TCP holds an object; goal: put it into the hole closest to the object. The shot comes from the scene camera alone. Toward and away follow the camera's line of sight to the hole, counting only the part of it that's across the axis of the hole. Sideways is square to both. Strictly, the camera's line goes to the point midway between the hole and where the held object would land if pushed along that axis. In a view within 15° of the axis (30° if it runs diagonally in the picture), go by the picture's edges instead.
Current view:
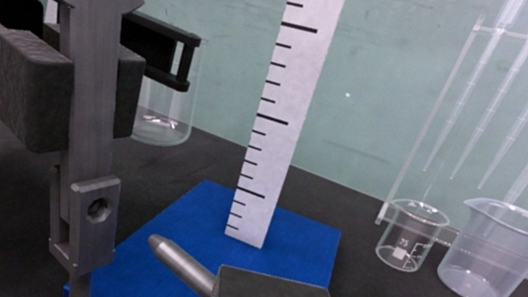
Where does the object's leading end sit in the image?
[151, 238]
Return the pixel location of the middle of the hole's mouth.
[99, 209]
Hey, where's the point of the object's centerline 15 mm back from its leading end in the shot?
[198, 278]
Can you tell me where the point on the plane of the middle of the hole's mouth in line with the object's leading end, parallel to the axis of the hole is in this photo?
[112, 205]
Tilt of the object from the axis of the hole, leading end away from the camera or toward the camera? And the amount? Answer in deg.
toward, 0.6 deg
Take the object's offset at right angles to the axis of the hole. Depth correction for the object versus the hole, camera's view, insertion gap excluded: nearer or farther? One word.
nearer
